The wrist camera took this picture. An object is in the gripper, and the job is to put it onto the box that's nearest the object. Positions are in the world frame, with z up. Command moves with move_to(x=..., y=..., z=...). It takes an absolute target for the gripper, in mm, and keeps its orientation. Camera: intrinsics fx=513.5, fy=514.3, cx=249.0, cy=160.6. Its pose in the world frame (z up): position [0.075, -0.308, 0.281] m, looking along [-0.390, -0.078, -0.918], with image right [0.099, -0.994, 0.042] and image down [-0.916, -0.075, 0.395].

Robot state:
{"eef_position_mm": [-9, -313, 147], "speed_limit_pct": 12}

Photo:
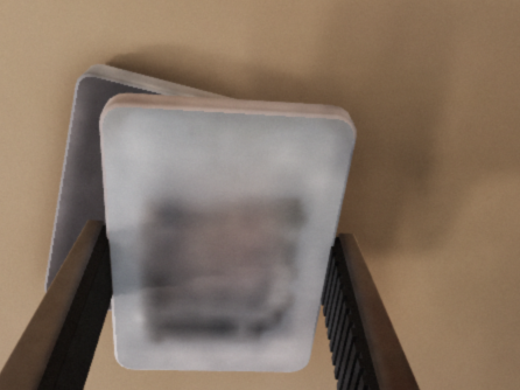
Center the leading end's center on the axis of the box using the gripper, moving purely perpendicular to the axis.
move_to(x=-15, y=-289, z=147)
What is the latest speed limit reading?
12%
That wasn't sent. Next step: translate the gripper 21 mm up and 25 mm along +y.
move_to(x=-9, y=-288, z=168)
